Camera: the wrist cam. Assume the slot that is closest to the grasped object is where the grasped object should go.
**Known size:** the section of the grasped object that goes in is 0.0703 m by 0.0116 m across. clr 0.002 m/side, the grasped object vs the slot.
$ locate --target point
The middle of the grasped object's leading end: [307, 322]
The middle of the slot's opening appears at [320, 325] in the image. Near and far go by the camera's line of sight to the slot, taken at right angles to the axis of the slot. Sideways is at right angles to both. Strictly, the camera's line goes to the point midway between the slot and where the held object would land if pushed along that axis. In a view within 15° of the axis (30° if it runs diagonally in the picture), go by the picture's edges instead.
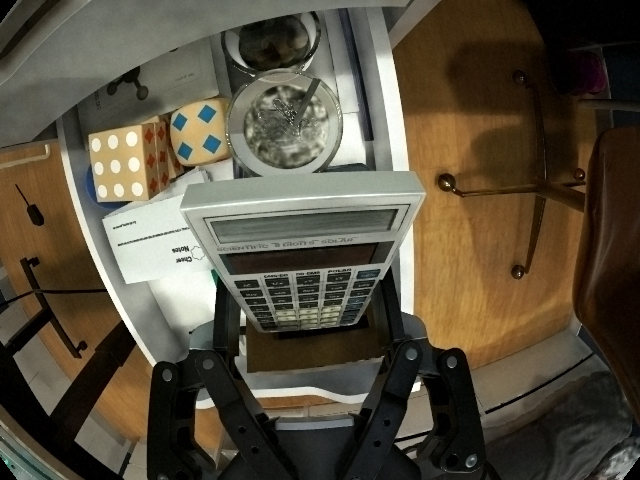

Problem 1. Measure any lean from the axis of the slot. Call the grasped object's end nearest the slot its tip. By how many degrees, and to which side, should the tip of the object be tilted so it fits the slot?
8° to the right
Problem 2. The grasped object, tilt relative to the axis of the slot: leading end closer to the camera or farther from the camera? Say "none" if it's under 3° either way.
farther
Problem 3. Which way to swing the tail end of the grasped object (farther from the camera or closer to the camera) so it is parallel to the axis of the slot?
farther
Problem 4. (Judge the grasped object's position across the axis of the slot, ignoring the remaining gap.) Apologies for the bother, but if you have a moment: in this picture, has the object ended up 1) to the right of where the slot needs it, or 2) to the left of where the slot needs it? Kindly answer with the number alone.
2
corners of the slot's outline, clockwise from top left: [272, 321], [367, 307], [371, 326], [272, 340]
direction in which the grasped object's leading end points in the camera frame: [-0.03, 0.55, 0.83]
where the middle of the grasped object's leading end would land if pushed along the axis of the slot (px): [309, 326]
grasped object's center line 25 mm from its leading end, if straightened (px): [300, 311]
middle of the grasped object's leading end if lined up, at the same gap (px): [318, 321]
